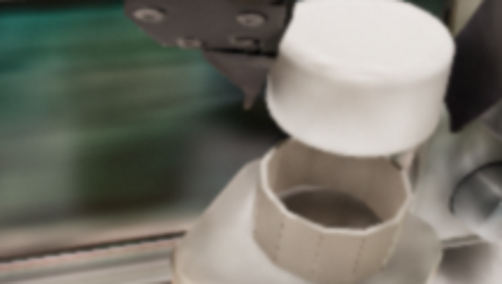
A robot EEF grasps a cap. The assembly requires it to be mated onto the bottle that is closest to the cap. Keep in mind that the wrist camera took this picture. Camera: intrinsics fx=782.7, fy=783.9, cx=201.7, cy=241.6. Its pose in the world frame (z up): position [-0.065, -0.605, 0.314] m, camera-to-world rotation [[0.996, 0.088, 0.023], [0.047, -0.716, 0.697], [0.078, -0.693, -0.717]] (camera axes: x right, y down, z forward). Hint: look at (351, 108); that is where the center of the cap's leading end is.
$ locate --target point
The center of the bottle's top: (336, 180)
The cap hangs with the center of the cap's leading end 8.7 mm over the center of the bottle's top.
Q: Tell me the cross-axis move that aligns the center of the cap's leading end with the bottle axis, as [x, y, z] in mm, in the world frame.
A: [-3.2, -17.5, 0.0]
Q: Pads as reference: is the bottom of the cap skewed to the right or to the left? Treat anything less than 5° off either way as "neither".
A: neither
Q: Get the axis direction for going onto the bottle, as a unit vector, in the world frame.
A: [0.00, 0.00, -1.00]
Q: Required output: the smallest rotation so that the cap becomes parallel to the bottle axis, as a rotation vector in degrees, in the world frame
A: [3, 3, 0]
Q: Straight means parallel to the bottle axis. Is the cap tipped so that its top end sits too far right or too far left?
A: left
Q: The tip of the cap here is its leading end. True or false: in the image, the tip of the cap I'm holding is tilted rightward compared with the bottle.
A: True
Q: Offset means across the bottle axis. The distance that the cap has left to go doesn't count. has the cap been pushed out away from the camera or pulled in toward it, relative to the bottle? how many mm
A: pushed out away from the camera, 17.7 mm
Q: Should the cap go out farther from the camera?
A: No
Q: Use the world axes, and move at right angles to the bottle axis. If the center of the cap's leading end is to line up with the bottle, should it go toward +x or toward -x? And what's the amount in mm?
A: -x, 3.2 mm
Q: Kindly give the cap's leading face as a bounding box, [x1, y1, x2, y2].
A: [266, 64, 437, 159]
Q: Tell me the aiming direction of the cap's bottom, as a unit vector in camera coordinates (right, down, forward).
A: [-0.03, 0.74, 0.68]
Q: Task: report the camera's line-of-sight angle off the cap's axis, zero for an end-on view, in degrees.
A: 58°
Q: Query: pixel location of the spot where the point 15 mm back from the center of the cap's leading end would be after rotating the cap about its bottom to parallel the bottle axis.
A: (365, 55)
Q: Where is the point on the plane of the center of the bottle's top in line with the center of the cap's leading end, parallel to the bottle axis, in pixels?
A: (343, 136)
